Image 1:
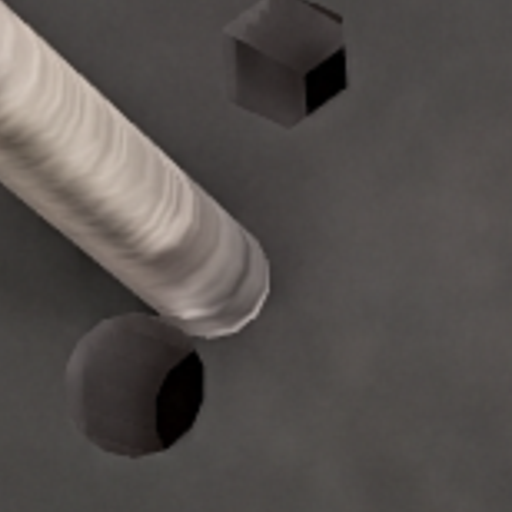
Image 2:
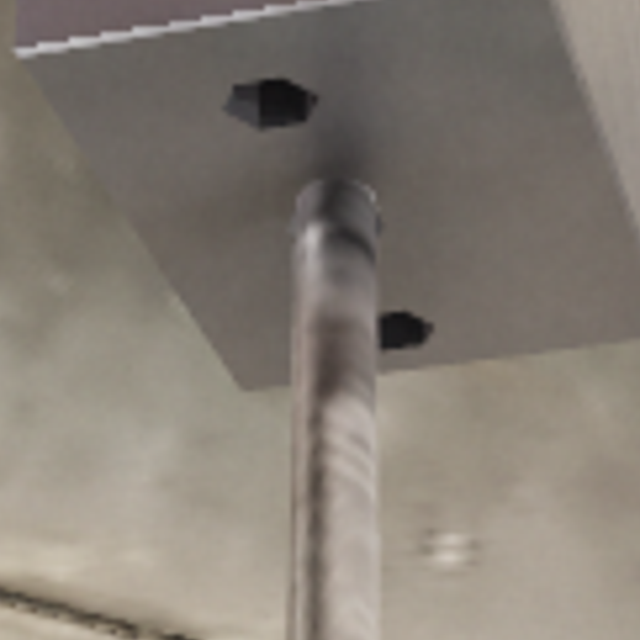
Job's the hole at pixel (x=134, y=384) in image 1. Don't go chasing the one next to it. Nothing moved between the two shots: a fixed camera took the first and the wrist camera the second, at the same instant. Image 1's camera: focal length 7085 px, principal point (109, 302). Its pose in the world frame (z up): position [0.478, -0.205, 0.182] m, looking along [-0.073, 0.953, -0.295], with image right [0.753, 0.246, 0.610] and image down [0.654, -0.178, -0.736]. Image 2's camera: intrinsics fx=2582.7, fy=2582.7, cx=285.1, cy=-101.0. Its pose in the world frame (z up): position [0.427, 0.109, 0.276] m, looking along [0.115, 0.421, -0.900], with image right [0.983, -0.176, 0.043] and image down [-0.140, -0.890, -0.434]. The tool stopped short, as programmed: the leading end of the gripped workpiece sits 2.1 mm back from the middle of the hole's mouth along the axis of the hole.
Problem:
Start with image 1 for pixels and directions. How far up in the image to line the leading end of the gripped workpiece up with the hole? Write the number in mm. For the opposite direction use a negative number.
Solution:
-5.7
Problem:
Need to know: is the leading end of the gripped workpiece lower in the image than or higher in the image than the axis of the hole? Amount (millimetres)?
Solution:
higher, 5.7 mm
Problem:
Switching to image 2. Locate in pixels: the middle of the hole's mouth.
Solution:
(335, 225)
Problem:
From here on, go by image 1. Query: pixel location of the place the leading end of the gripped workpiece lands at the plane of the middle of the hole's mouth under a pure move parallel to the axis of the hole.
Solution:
(219, 282)
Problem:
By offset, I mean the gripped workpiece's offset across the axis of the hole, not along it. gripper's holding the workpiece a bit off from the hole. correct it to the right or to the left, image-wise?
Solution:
to the left
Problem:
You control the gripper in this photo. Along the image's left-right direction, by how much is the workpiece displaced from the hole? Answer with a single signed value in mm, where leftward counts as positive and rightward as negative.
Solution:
-5.0 mm
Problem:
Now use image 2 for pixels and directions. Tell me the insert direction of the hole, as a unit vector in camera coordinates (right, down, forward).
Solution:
[0.00, -0.80, 0.61]
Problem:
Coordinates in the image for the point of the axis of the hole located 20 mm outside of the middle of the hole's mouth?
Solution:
(338, 436)
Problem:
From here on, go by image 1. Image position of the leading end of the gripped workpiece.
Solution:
(210, 278)
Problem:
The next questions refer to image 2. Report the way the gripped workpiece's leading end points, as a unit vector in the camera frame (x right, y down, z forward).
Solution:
[0.02, -0.74, 0.67]
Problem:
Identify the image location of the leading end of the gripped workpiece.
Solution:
(336, 201)
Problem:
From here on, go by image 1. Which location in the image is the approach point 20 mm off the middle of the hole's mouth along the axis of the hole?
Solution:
(42, 354)
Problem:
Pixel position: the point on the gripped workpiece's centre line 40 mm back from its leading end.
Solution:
(54, 141)
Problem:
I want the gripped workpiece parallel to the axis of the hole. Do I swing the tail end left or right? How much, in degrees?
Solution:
left, 2°
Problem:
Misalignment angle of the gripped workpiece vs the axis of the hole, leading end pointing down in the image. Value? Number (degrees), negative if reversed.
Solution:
5
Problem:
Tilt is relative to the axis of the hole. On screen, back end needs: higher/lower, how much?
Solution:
Lower, 5°
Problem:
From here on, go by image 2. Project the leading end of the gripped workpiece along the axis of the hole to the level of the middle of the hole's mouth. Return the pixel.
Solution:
(336, 180)
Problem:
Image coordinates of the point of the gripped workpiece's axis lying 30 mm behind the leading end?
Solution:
(333, 521)
